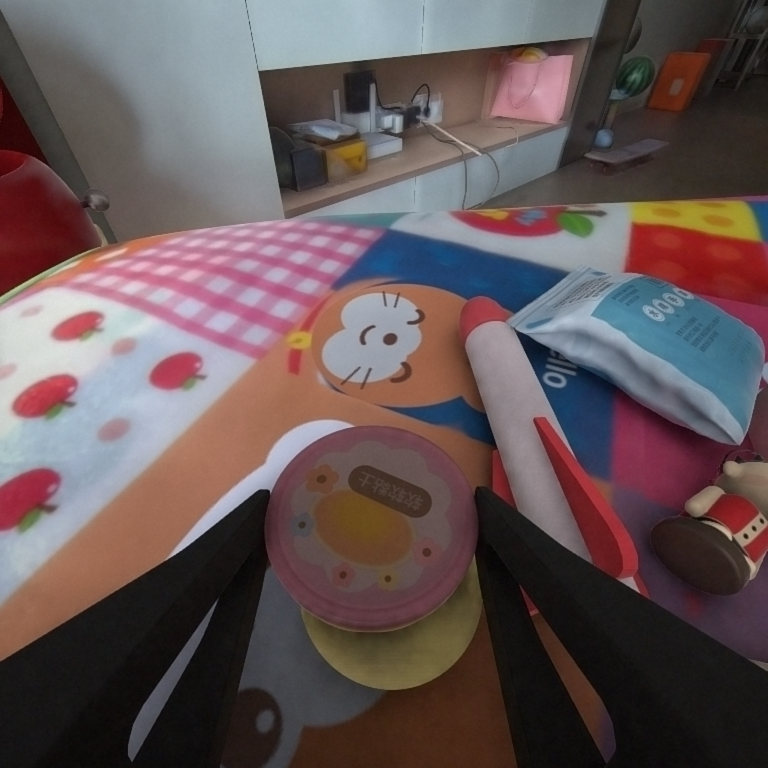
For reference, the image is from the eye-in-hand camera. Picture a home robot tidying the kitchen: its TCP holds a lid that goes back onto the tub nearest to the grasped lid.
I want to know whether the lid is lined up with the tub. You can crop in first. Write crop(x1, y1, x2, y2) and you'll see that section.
crop(200, 290, 610, 700)
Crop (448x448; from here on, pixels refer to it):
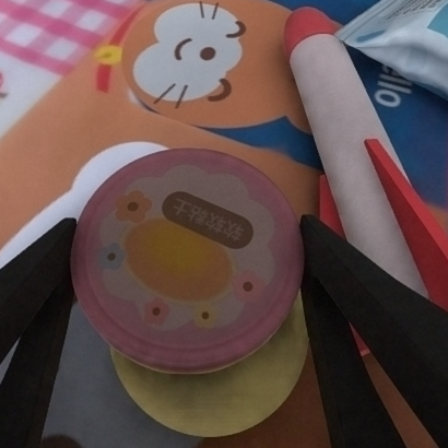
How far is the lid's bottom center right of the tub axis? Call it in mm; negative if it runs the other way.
-5
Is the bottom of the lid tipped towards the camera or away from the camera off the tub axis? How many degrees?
1° towards
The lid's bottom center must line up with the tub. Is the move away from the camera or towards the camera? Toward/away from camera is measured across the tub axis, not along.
towards
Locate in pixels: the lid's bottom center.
(188, 250)
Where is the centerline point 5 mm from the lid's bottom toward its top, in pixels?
(188, 241)
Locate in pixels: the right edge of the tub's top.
(308, 310)
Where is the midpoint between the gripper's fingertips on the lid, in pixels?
(188, 235)
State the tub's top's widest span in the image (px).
217
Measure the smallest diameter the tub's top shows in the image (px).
200
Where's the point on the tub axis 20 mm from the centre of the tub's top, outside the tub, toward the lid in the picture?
(209, 279)
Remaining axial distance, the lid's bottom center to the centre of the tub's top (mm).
10 mm
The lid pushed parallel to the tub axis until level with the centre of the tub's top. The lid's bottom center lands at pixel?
(189, 266)
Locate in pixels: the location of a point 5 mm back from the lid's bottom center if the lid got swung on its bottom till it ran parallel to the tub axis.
(188, 241)
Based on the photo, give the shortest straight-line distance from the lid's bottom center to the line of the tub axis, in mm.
13
